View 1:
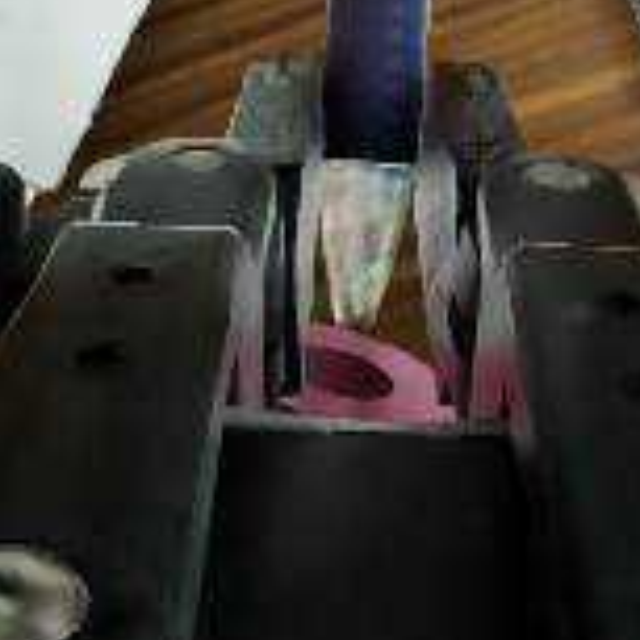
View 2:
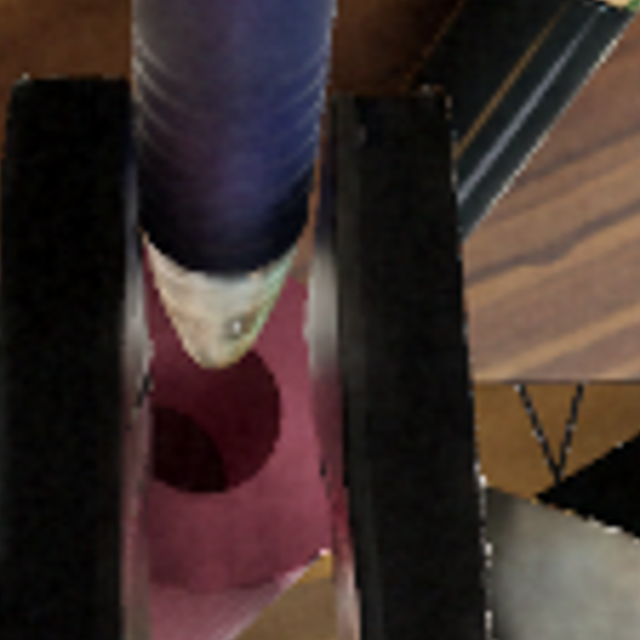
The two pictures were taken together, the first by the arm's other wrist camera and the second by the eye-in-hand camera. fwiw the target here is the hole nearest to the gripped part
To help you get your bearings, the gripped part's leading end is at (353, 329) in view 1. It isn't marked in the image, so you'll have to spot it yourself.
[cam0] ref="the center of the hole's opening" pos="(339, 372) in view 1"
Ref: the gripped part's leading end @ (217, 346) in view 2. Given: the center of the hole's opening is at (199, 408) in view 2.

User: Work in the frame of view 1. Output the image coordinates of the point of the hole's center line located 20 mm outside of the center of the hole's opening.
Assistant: (394, 199)
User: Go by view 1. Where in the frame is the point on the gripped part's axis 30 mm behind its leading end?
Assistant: (374, 52)
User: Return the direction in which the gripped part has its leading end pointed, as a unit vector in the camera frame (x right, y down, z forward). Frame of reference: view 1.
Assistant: [-0.07, 1.00, 0.02]
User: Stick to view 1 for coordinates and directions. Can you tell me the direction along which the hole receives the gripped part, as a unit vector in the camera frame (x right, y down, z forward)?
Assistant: [-0.28, 0.95, 0.13]
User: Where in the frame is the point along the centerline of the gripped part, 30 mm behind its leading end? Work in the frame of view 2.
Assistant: (228, 96)
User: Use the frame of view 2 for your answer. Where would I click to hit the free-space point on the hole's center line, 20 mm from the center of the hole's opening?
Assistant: (273, 300)
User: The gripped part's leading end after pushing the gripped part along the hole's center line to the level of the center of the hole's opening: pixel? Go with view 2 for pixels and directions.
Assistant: (204, 366)
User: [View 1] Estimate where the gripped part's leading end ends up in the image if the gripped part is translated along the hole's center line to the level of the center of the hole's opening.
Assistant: (343, 361)
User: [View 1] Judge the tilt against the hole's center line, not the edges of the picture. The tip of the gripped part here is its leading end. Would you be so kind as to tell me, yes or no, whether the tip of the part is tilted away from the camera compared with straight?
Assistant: No
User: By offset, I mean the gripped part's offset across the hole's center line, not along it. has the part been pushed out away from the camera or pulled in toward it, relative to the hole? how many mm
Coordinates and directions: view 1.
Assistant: pushed out away from the camera, 3.4 mm
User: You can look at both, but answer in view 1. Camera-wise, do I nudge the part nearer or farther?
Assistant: nearer
